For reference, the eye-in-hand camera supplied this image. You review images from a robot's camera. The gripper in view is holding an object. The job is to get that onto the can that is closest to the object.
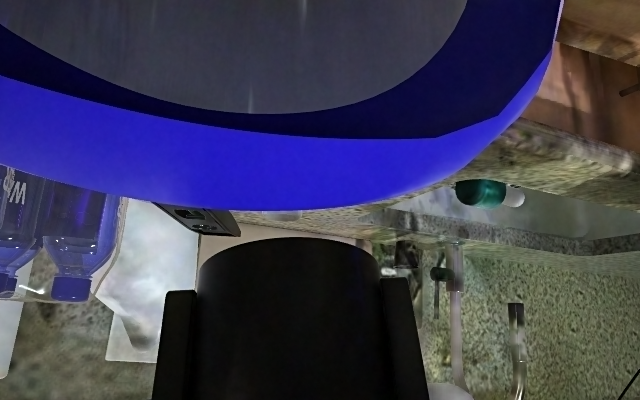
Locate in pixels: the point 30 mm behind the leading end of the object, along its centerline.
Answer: [293, 387]
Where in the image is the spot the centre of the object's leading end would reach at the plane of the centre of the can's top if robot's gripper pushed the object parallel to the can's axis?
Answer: [294, 218]
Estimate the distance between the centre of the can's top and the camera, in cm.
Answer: 13.5 cm
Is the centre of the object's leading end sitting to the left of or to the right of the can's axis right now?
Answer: Right
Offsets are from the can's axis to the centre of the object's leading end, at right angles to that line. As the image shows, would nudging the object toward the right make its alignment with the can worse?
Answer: Yes
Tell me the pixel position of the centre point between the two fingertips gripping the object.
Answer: [290, 288]
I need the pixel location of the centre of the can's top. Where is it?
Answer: [281, 218]
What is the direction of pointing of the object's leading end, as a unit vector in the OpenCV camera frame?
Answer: [-0.06, -0.85, 0.52]
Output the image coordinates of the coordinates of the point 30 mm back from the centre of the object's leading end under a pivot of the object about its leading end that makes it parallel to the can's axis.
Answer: [282, 387]
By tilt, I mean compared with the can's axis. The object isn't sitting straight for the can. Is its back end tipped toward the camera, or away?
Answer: Toward
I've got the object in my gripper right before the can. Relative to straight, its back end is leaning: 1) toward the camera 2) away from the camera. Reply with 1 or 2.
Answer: 1
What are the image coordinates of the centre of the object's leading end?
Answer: [290, 276]
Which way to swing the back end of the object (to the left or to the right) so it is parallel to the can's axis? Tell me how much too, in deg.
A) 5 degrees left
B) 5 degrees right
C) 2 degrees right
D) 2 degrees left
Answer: A
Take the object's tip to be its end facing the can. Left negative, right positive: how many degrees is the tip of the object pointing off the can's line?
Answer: -5°
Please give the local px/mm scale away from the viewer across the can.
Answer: 0.7
